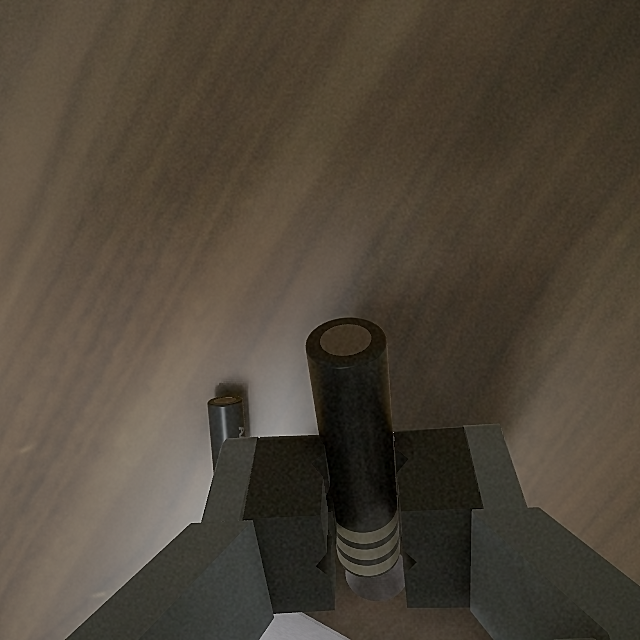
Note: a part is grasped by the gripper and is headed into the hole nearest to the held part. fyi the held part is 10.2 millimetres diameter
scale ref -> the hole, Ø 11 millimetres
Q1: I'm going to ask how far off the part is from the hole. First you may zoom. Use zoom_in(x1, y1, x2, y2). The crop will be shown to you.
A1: zoom_in(300, 320, 620, 640)
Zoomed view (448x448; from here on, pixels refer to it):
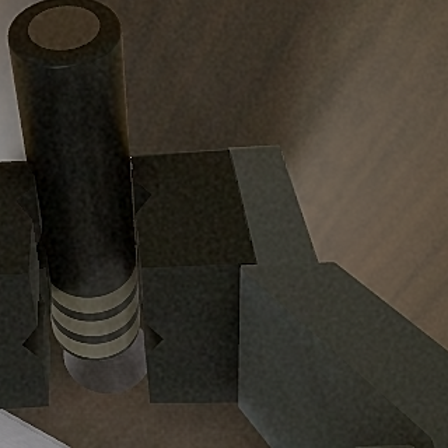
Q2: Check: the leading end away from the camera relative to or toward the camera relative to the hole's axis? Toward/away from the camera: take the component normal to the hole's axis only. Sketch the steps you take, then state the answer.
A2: Leading end at (96, 328), hole at (107, 352)
Gap along the axis ≈ 9.0 mm
Pushed straight in, it lands at (100, 373)
Its miss has a component of 20.3 px toward the camera
Scale that way ≈ 7.32 px/mm
Offset = 20.3 / 7.32 = 2.8 mm
So: Toward
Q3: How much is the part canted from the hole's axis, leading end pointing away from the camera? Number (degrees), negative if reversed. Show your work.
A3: If it were straight, the part would be seen about 35° from end-on
It's seen about 35° from end-on
Its tail end leans 35 - 35 = 0°
So: 0
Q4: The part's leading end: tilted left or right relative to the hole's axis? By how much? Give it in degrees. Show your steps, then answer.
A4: Leading end at (96, 328)
30 mm back along its center line: (76, 144)
If it were straight, that would be at (82, 143)
The difference has a component of 6.1 px left
At about 10.22 px/mm, that's 6.1 / 10.22 = 0.6 mm
Its tail end leans asin(0.6 / 30) = 1° that way, so its leading end points right
So: Right, 1 deg
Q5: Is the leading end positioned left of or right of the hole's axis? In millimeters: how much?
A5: Left, 1.1 mm
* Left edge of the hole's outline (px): (63, 354)
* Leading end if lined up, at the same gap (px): (104, 308)
